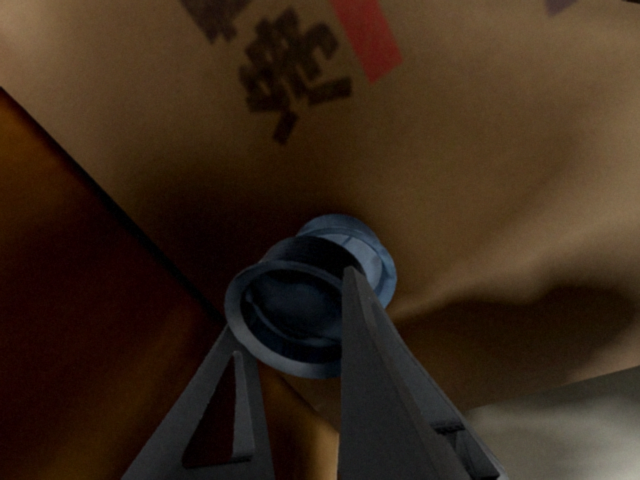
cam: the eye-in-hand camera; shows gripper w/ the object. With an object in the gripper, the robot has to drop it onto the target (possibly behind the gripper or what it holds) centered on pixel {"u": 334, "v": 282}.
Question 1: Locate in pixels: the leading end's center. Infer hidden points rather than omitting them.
(313, 283)
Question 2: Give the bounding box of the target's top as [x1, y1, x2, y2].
[275, 226, 397, 328]
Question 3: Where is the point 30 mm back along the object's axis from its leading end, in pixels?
(299, 319)
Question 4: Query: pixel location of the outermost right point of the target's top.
(395, 291)
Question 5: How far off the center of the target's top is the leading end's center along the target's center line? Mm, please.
5 mm
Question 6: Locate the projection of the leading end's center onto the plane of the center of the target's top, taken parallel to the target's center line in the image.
(314, 278)
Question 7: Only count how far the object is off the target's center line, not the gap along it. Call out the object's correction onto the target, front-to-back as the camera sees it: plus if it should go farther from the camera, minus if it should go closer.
+1 mm
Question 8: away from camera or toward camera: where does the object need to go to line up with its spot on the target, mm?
away from camera, 1 mm
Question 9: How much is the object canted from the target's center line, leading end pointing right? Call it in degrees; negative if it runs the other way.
7.2
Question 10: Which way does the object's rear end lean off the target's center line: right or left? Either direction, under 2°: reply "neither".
Left
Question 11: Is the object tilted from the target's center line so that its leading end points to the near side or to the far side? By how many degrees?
Near side, 3.7°
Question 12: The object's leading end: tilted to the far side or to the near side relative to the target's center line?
Near side
